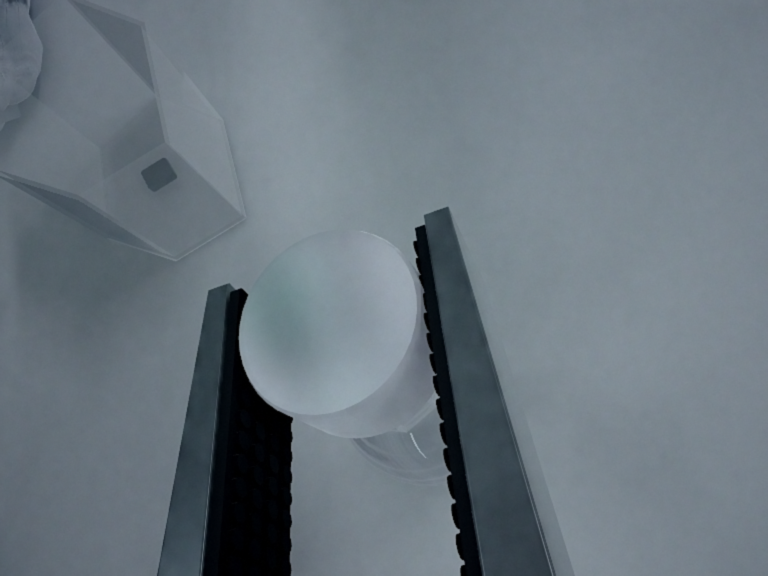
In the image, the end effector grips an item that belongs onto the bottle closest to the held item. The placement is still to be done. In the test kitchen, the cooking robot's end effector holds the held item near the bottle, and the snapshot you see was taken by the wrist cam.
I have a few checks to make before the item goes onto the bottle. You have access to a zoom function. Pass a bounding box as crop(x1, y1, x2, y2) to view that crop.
crop(280, 190, 580, 490)
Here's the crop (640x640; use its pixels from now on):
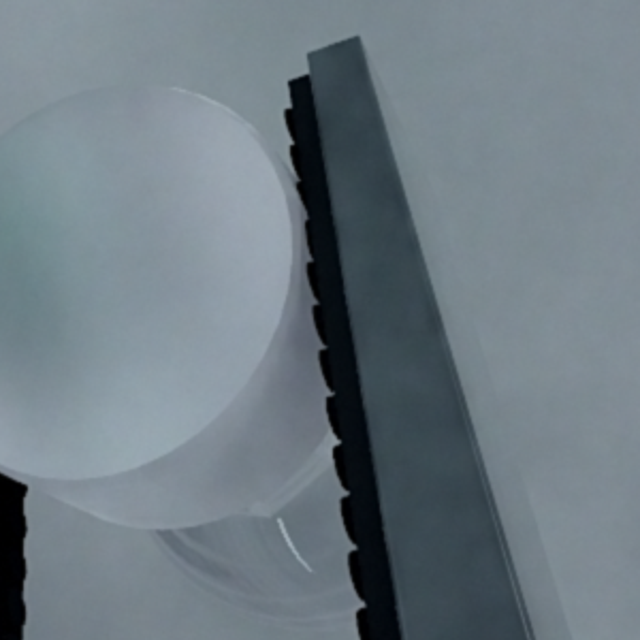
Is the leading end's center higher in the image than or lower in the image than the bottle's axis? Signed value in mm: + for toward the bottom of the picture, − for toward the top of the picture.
0.8
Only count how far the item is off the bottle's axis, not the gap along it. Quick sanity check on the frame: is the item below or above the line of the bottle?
Below
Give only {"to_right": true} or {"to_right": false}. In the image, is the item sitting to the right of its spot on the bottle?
{"to_right": true}
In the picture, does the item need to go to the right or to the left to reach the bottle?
It needs to go to the left.
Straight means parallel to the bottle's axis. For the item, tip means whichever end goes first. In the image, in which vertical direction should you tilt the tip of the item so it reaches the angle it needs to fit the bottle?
Up
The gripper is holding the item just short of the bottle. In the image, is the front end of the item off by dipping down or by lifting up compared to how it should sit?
down
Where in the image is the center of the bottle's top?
[215, 395]
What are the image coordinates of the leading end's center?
[184, 343]
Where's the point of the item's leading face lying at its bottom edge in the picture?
[172, 531]
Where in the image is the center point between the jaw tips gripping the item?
[145, 220]
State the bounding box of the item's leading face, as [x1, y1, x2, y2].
[17, 171, 364, 530]
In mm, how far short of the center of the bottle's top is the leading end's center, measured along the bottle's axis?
Unclear from nearly end-on: roughly 33 to 51 mm. A look from the side would help.
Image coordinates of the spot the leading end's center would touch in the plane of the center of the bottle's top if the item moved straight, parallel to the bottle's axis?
[253, 401]
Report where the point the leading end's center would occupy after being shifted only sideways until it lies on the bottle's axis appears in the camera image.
[135, 335]
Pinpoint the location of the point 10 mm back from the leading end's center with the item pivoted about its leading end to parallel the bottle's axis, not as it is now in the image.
[161, 323]
